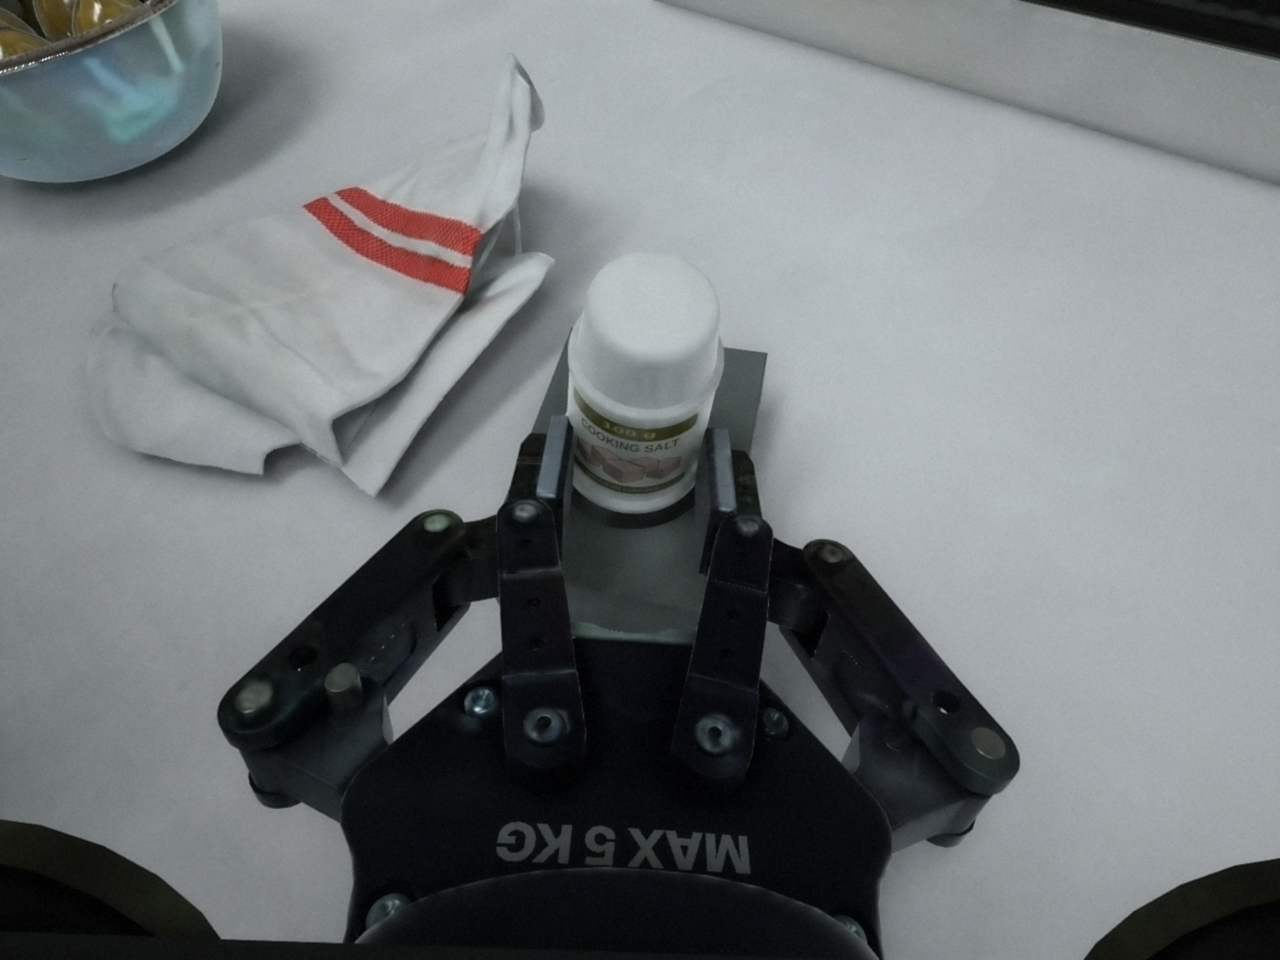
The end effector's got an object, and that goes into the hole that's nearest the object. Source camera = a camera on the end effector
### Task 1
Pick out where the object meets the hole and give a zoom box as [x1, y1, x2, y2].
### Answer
[360, 110, 890, 640]
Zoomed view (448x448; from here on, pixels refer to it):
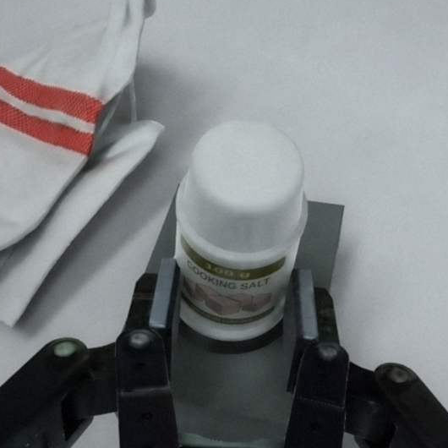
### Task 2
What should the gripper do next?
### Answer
Swing the object's upper end 6° left and 9° to the far side, pivoting on its bottom. Then slide it straight in.
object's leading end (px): (230, 284)
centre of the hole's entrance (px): (232, 296)
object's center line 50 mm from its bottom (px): (242, 203)
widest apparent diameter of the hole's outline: 132 px
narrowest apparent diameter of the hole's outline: 108 px
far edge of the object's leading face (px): (226, 231)
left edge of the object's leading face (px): (168, 287)
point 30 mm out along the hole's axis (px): (227, 245)
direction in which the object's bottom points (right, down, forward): [-0.07, 0.41, 0.91]
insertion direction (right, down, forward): [0.05, 0.54, 0.84]
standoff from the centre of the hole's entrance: 8.6 mm
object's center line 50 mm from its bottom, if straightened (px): (220, 183)
